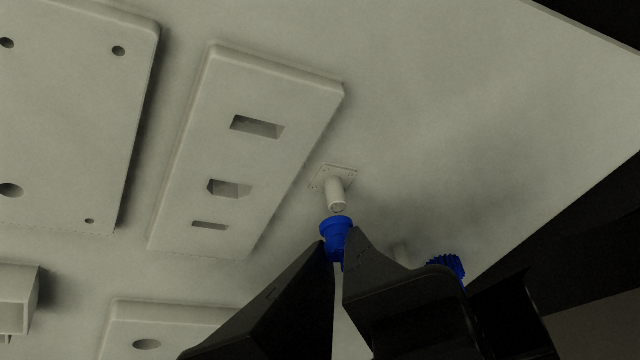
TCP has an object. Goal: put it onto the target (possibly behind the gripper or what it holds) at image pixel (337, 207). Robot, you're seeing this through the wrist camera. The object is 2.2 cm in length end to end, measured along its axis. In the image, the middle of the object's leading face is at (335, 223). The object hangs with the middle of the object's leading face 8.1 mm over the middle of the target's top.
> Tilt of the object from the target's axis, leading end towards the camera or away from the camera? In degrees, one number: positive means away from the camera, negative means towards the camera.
-5.4
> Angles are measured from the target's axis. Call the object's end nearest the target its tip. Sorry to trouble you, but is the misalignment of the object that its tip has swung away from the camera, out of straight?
No
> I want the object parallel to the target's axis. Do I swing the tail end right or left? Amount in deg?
left, 2.0°
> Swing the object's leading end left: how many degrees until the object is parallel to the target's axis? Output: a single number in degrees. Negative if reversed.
-2.0
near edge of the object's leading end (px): (333, 215)
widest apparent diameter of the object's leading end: 34 px
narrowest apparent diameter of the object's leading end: 17 px
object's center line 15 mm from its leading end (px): (342, 255)
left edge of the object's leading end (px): (318, 227)
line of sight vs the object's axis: 60.8°
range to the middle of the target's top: 20.3 cm
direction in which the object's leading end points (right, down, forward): [-0.18, -0.80, 0.57]
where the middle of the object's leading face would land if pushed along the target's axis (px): (332, 208)
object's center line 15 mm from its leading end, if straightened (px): (340, 253)
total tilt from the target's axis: 5.8°
